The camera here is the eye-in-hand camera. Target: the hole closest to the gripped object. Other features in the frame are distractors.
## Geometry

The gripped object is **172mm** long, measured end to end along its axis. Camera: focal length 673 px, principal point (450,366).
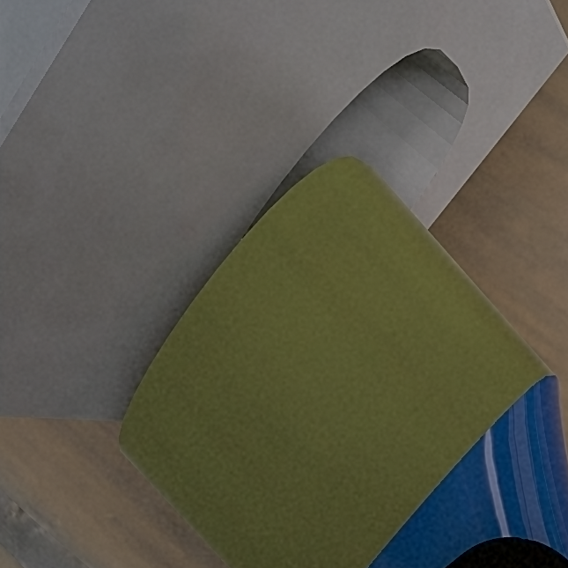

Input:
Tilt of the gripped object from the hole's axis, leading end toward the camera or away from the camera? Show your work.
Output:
Leading end at (257,319)
30 mm back along its center line: (398,464)
If it were straight, that would be at (387,469)
The difference has a component of 4.3 px away from the camera
At about 2.72 px/mm, that's 4.3 / 2.72 = 1.6 mm
Its back end leans asin(1.6 / 30) = 3° that way, so its leading end points toward the camera
Answer: toward
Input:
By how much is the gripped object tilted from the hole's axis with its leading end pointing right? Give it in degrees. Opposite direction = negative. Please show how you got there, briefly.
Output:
Leading end at (257,319)
30 mm back along its center line: (398,464)
If it were straight, that would be at (387,469)
The difference has a component of 10.1 px right
At about 7.93 px/mm, that's 10.1 / 7.93 = 1.3 mm
Its back end leans asin(1.3 / 30) = 2° that way, so its leading end points left
Answer: -2
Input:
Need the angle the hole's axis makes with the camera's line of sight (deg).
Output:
52°
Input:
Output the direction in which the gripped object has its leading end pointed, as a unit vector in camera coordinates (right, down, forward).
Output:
[-0.69, -0.64, 0.33]
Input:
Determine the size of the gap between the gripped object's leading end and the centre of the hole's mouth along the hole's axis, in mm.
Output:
4.8 mm
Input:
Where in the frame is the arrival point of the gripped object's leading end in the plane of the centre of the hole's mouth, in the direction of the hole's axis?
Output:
(239,299)
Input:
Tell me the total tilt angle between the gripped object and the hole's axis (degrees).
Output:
4°
